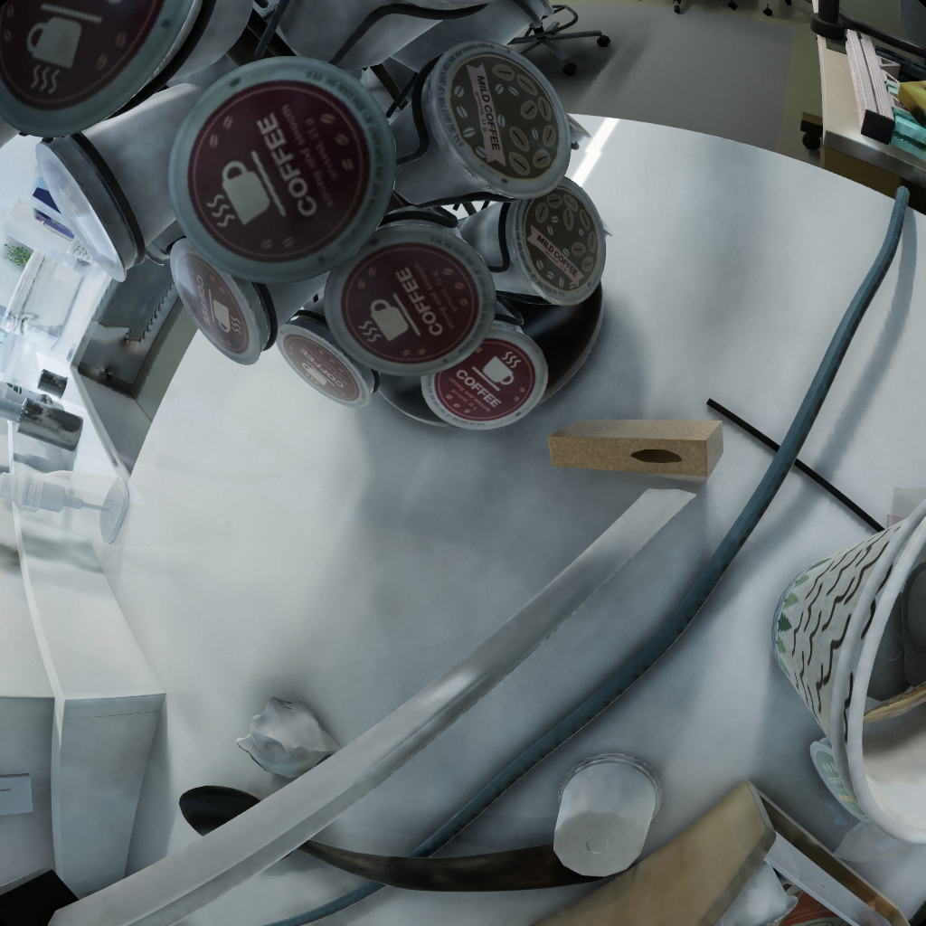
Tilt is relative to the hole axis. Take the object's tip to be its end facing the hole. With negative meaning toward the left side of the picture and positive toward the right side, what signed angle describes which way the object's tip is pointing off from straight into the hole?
-2.9°

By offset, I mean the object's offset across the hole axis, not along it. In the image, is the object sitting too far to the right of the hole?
Yes

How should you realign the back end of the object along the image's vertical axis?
Tilt it down

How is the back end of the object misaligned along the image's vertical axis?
Tilted up

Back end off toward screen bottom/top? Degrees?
Toward screen top, 3.0°

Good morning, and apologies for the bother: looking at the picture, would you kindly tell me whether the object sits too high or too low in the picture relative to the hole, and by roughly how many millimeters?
Too low, by 8 mm

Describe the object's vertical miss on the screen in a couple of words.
Too far down

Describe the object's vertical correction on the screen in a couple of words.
Move it up
